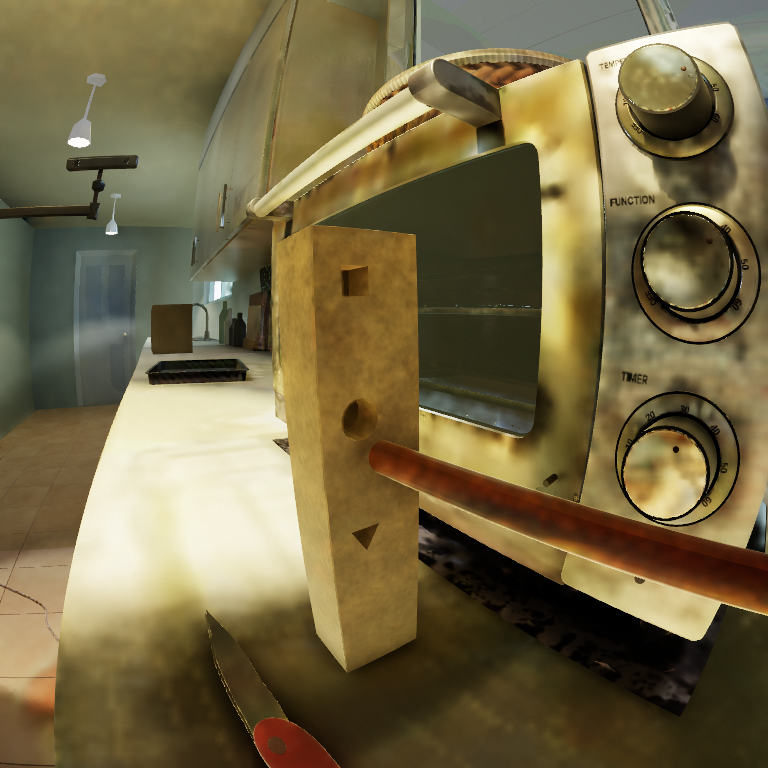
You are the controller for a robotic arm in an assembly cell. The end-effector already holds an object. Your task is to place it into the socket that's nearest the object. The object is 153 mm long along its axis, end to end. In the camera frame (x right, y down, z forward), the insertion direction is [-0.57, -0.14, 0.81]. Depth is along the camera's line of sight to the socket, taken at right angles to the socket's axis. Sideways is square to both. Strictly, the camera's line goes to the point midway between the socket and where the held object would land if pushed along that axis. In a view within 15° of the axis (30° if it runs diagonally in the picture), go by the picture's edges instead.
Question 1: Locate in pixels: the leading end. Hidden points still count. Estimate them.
(378, 454)
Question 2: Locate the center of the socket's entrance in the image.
(360, 419)
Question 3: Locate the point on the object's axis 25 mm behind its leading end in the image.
(443, 479)
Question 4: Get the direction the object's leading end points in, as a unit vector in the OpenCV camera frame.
[-0.61, -0.10, 0.78]
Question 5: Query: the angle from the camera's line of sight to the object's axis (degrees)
40
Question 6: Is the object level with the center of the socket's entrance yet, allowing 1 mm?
no
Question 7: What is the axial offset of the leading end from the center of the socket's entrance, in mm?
6.1
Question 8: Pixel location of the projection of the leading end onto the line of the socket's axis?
(371, 424)
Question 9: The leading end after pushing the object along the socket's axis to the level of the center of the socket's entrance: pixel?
(366, 448)
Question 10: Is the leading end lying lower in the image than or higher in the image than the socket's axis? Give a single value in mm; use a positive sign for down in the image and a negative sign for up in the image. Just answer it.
6.7
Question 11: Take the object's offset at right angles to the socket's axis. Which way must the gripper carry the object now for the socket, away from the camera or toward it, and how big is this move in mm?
Toward the camera, 6.3 mm.
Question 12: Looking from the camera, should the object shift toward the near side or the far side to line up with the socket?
Near side
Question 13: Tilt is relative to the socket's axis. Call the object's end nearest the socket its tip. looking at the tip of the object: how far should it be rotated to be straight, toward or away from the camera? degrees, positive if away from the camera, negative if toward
+2°
